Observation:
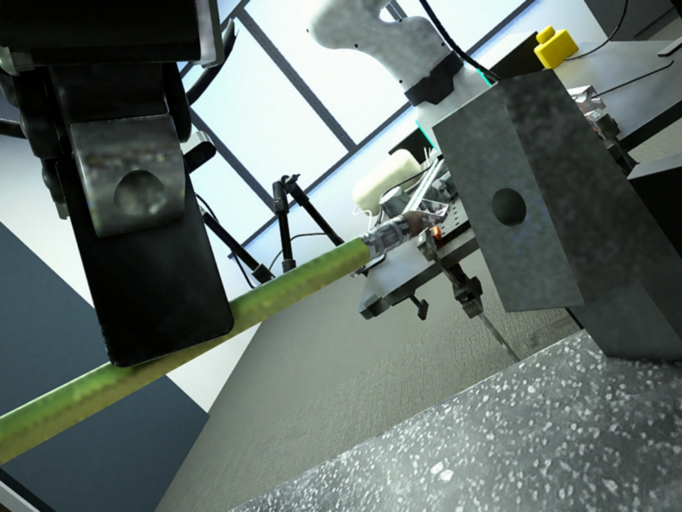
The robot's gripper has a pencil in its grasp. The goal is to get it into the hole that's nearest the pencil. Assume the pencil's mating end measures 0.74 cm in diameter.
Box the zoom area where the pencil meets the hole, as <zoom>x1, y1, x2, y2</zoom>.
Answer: <zoom>300, 30, 600, 330</zoom>
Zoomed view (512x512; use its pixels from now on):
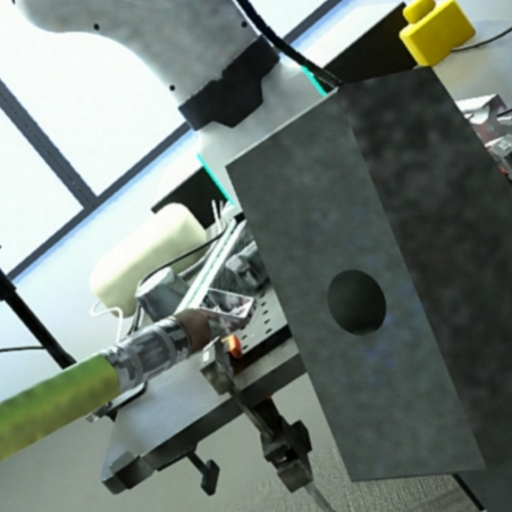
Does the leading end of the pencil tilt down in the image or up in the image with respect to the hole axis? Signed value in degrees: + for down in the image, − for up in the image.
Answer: -4
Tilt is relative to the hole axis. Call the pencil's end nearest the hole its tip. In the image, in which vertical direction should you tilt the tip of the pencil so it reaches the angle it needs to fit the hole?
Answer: Down
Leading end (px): (197, 326)
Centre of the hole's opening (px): (355, 302)
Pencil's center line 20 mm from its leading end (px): (100, 377)
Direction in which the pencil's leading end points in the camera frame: [0.78, -0.40, 0.48]
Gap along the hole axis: 34 mm
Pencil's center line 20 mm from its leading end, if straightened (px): (96, 368)
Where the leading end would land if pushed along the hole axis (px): (337, 269)
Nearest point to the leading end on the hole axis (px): (216, 365)
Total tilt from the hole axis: 4 degrees
